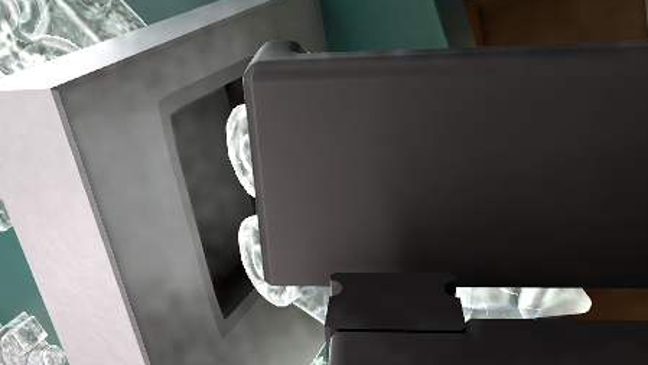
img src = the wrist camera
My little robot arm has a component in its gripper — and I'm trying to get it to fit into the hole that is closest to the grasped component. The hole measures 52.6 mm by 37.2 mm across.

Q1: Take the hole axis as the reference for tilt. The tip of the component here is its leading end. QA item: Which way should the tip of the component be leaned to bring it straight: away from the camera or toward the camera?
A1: The tip should be leaned 18° toward the camera.
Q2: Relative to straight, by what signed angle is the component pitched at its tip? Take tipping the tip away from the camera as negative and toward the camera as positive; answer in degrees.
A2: -18°
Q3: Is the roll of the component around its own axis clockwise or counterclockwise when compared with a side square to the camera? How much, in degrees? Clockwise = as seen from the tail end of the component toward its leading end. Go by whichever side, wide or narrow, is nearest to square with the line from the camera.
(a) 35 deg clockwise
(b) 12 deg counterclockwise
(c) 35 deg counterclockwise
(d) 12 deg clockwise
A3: c
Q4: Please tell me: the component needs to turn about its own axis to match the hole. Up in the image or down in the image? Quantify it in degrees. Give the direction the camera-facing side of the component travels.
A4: Down, 3 deg
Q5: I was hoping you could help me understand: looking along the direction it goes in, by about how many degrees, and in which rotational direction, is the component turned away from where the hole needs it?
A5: 3° clockwise
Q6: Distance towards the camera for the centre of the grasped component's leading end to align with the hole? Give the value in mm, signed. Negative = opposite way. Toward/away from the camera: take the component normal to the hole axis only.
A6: +6.5
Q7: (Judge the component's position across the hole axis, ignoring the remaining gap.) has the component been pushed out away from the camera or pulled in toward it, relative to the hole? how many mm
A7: pushed out away from the camera, 6.5 mm
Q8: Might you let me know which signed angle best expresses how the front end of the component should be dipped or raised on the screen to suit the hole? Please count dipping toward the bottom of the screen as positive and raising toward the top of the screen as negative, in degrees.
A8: +14°
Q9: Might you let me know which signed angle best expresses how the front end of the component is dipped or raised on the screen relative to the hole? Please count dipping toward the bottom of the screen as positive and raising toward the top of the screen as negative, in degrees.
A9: -14°
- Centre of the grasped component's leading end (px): (285, 176)
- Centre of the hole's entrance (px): (240, 191)
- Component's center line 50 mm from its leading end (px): (451, 243)
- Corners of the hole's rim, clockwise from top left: (166, 115), (256, 65), (293, 245), (222, 323)
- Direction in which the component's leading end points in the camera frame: [-0.65, -0.28, 0.70]
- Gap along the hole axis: 8.9 mm
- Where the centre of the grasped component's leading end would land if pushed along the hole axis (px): (255, 174)
